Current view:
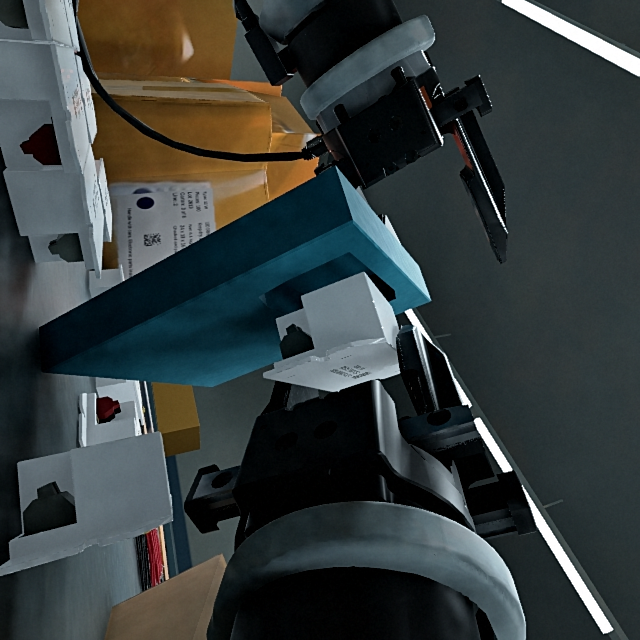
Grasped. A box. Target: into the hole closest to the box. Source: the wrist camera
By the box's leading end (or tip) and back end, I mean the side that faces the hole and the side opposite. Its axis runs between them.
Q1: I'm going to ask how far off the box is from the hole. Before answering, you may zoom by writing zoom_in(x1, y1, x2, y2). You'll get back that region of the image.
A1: zoom_in(210, 110, 460, 360)
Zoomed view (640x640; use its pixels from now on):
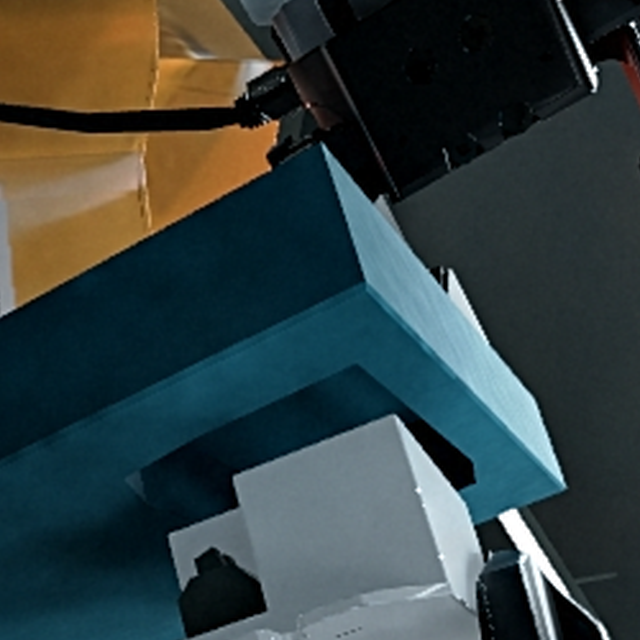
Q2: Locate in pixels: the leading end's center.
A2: (326, 517)
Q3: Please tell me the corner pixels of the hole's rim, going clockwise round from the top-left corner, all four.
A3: (95, 484), (356, 363), (494, 480), (293, 561)
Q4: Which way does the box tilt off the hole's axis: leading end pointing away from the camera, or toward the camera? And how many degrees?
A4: Toward, 1 degree
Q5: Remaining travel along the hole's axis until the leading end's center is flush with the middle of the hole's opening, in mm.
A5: 3.8 mm
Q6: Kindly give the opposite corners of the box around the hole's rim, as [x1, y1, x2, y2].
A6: [95, 363, 494, 561]
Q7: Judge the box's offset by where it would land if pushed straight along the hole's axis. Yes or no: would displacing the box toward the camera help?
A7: Yes
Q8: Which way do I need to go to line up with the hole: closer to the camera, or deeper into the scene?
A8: Closer to the camera.
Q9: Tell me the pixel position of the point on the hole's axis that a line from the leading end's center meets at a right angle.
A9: (325, 504)
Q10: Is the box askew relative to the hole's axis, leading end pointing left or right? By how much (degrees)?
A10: Left, 1 degree
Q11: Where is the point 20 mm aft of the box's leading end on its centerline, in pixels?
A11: (361, 634)
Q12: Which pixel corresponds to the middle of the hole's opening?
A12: (318, 481)
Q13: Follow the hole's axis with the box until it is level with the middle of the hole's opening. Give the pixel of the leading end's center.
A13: (319, 495)
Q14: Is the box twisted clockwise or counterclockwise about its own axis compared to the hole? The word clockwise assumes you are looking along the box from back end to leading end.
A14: Clockwise
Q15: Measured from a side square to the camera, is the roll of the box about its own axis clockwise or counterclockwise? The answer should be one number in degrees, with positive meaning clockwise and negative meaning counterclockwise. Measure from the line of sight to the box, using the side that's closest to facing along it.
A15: -13
